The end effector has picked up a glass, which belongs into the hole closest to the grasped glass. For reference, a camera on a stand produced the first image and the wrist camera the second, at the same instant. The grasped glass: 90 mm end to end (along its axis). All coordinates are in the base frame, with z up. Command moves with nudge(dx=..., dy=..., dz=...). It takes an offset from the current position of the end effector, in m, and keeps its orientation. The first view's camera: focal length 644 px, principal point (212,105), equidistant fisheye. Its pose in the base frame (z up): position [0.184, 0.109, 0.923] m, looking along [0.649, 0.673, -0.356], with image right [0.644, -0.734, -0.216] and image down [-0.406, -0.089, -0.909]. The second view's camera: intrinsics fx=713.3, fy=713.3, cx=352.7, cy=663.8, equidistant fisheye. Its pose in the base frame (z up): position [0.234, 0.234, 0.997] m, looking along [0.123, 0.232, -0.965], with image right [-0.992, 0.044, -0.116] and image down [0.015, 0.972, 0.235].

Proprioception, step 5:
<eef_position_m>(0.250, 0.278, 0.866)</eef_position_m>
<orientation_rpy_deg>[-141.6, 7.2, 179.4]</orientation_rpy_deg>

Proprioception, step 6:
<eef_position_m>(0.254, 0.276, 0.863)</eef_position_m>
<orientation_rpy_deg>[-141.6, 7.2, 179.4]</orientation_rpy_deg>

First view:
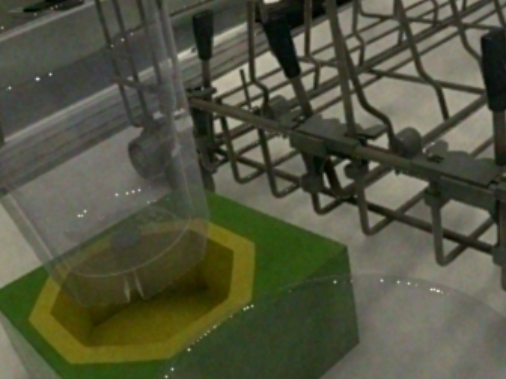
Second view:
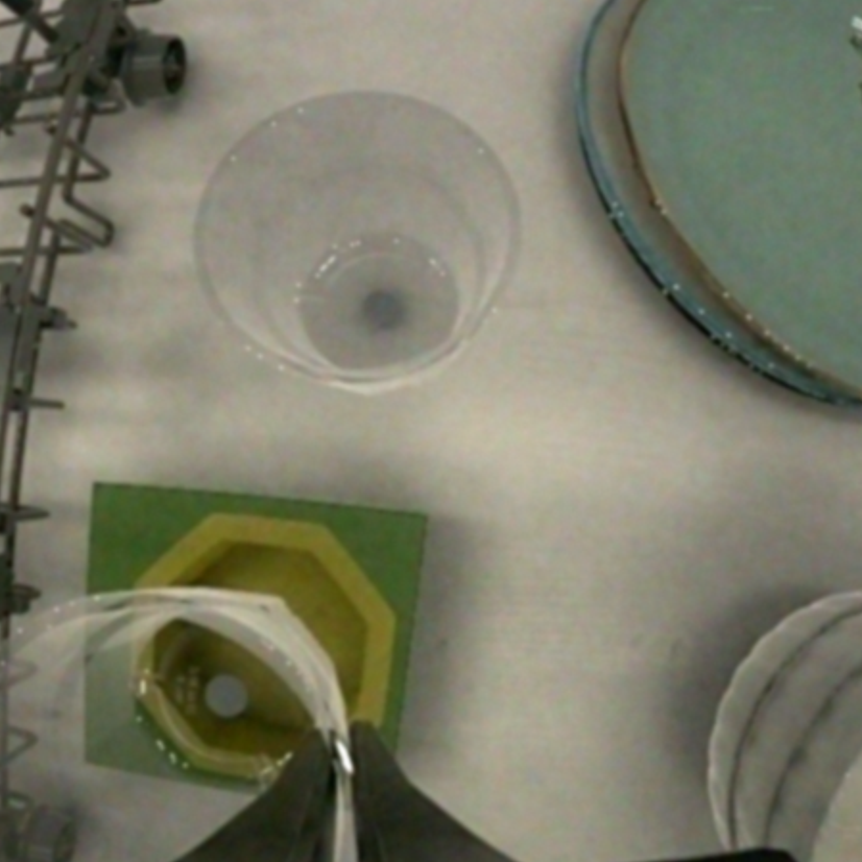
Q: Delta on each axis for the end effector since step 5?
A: (0.004, -0.002, -0.003)

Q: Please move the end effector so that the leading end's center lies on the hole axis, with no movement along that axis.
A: nudge(dx=-0.006, dy=-0.010, dz=0.000)

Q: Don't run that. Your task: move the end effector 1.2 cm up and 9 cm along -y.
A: nudge(dx=0.000, dy=-0.090, dz=0.012)

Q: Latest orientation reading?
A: [-141.6, 7.2, 179.4]
